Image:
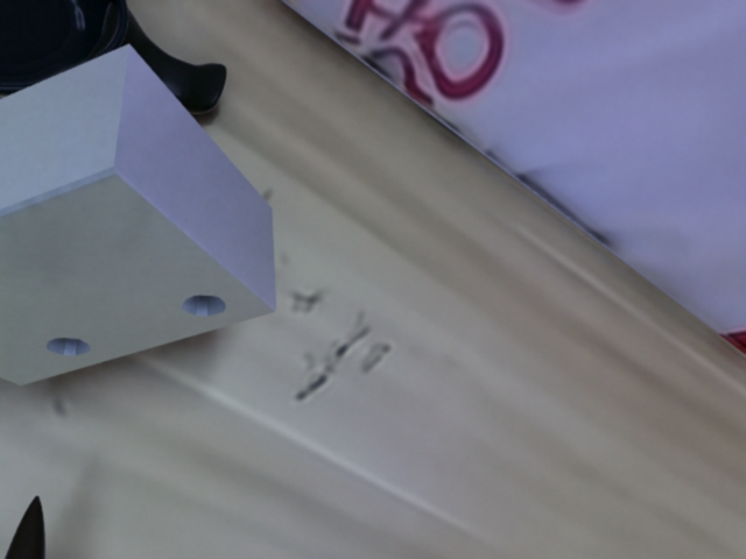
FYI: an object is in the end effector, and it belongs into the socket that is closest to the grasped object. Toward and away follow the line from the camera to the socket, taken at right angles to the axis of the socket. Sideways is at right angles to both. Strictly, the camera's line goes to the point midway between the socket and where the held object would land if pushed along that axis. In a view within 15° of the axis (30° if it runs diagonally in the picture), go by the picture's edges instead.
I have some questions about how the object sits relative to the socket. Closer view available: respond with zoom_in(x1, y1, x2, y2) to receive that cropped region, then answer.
zoom_in(0, 230, 300, 530)
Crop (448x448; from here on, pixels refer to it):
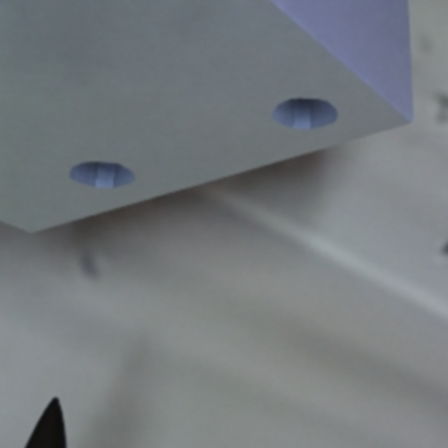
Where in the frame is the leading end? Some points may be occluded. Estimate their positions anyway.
(55,397)
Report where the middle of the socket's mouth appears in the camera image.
(102,174)
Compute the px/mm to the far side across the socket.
3.1
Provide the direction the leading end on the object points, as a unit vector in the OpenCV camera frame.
[-0.09, -0.84, 0.54]
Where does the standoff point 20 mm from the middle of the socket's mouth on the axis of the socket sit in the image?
(81,313)
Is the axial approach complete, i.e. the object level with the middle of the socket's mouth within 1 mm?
No
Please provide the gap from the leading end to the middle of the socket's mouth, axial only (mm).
31.4
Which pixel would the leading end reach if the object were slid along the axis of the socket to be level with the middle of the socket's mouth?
(91,165)
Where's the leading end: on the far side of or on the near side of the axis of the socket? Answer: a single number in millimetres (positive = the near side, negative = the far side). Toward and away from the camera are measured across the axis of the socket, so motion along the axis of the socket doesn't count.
2.7
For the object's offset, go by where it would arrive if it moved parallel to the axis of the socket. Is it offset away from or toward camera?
Toward
